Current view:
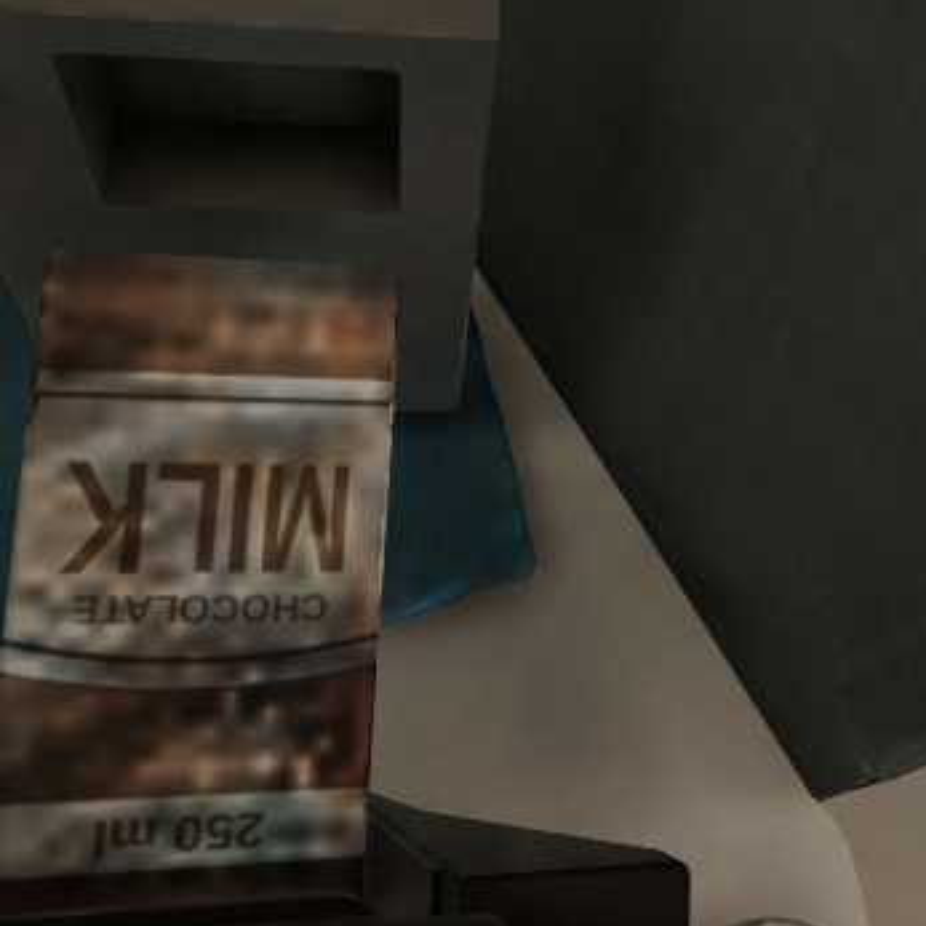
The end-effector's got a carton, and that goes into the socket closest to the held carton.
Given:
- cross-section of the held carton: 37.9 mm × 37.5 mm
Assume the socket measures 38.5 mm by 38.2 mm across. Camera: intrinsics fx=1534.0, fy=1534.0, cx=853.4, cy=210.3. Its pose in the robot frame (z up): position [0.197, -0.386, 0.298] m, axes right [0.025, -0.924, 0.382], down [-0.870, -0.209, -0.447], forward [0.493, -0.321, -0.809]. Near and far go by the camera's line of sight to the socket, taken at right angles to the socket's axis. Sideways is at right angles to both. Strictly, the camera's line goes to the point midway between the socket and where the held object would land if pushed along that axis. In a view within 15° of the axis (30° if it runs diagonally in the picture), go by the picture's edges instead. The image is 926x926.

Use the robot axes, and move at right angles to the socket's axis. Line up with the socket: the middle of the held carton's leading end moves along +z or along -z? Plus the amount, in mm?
+z, 3 mm
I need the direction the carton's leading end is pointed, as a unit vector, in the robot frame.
[0.95, 0.14, 0.28]
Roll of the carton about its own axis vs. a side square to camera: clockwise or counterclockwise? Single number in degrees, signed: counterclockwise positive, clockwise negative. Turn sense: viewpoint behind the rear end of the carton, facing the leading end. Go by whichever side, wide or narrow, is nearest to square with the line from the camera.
2
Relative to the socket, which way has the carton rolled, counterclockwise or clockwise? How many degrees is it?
Clockwise, 4°
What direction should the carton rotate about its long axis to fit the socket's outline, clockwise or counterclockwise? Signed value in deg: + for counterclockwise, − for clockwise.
4
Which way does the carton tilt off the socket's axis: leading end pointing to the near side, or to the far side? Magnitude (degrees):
Near side, 16°
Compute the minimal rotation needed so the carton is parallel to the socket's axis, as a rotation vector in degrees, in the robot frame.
[-2, 16, 0]
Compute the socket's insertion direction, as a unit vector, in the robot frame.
[0.99, 0.13, 0.00]
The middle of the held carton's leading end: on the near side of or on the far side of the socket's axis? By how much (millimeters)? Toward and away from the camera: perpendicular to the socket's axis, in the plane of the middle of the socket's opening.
Far side, 3 mm
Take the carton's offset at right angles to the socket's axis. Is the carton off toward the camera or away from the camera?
away from the camera
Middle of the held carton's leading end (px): (235, 282)
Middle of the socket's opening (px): (243, 141)
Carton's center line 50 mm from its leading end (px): (199, 701)
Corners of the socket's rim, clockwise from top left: (49, 51), (400, 70), (399, 213), (103, 204)
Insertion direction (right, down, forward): [-0.10, -0.89, 0.45]
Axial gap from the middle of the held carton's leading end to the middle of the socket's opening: 19 mm
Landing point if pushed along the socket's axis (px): (247, 151)
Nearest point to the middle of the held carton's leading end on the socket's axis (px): (231, 273)
